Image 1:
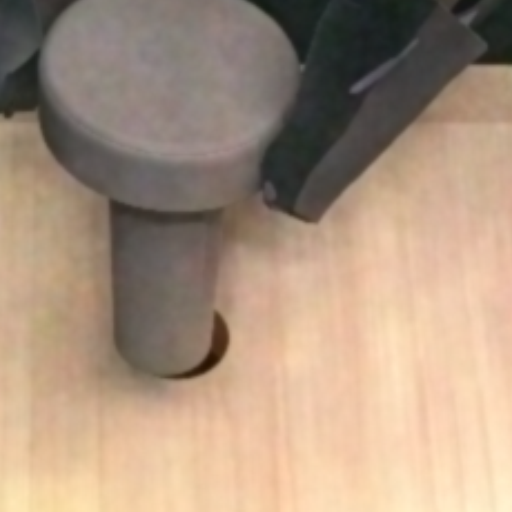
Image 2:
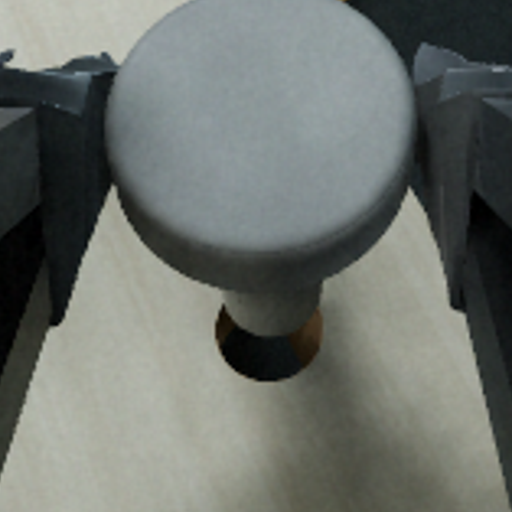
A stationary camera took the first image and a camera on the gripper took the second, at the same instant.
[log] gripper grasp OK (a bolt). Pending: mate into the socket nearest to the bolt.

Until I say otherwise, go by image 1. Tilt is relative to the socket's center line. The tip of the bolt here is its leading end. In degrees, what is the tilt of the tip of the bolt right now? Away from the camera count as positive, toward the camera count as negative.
-4°
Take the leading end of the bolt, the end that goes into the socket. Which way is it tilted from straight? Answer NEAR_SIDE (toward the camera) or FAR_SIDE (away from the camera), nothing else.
NEAR_SIDE
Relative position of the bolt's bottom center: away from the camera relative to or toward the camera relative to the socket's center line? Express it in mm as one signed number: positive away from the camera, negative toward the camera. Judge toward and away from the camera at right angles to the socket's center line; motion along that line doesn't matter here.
-4
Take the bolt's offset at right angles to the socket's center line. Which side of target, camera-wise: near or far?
Near.
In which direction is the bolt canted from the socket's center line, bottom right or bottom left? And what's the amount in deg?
4° left
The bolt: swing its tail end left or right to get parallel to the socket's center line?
left
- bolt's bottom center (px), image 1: (162, 339)
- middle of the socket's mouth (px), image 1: (177, 337)
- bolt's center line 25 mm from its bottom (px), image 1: (166, 223)
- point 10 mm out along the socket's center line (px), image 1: (175, 297)
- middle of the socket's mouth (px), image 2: (269, 328)
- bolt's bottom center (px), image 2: (272, 288)
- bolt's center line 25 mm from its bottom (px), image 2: (268, 219)
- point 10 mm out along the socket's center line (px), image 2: (269, 298)
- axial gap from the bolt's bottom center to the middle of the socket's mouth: 4 mm
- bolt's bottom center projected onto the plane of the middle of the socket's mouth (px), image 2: (272, 301)
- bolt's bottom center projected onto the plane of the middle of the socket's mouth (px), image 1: (163, 357)
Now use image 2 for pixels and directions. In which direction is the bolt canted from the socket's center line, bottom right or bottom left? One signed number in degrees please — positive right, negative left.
1
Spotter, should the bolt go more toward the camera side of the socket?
Yes
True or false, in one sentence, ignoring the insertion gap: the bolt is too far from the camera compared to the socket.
True, it is too far from the camera.
